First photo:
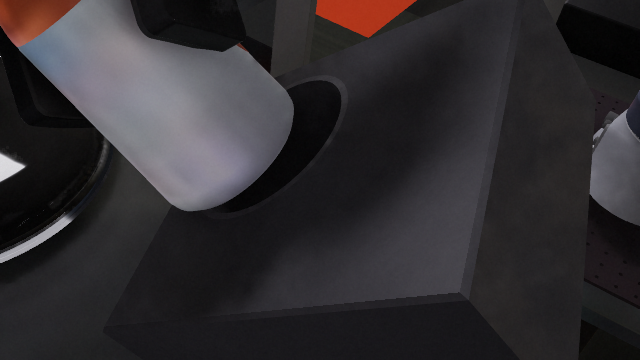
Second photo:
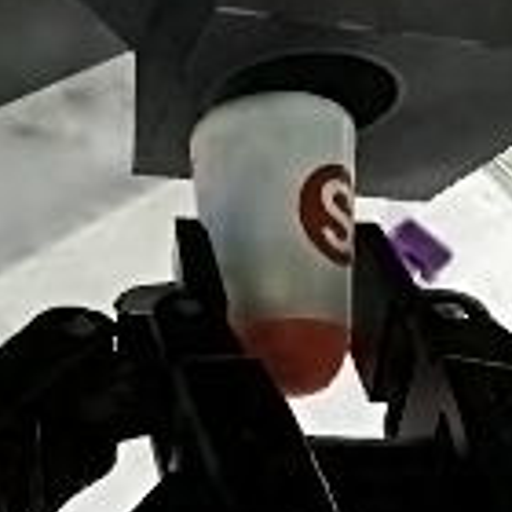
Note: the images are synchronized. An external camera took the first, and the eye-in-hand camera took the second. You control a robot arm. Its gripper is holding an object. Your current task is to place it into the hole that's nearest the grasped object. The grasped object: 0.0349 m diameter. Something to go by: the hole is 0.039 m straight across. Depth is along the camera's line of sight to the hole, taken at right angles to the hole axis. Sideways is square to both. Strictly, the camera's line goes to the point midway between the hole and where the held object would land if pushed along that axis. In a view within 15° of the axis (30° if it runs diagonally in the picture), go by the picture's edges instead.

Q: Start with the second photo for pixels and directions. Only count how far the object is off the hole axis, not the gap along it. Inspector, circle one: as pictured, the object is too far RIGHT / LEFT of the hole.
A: Left

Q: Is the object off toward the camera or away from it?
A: away

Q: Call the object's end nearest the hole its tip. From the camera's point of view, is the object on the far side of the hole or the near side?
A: The far side
